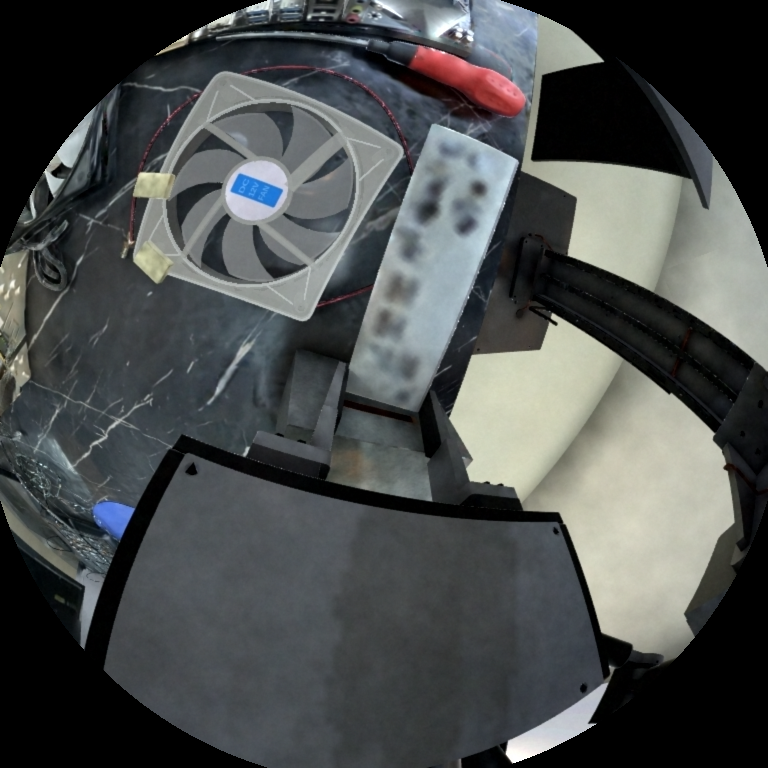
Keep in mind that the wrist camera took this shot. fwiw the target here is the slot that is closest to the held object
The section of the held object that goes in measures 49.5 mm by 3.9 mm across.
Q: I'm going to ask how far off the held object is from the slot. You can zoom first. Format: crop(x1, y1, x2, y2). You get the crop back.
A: crop(210, 140, 630, 560)
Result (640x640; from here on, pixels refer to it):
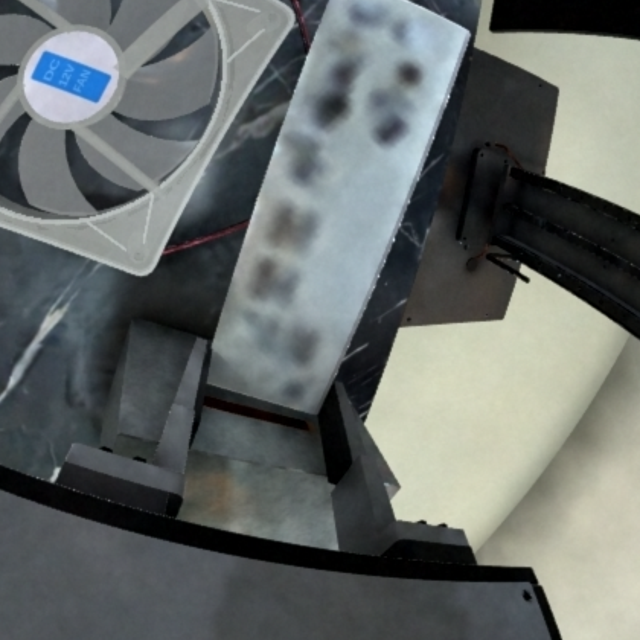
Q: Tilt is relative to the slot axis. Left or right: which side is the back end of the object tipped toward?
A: Left
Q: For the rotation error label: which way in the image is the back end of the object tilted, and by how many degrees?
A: Left, 7°
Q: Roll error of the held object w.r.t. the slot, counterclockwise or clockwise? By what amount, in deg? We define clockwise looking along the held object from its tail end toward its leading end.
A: clockwise, 15 deg
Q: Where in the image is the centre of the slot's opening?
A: (253, 413)
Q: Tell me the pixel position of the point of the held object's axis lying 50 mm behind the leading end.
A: (304, 282)
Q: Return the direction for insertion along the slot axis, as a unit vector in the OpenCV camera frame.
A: [-0.42, 0.80, 0.42]
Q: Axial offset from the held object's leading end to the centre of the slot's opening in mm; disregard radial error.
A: 6.7 mm
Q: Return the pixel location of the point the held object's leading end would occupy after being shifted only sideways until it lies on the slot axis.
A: (259, 400)
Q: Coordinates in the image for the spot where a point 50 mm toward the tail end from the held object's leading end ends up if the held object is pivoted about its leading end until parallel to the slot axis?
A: (318, 289)
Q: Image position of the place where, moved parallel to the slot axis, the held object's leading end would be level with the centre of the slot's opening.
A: (253, 411)
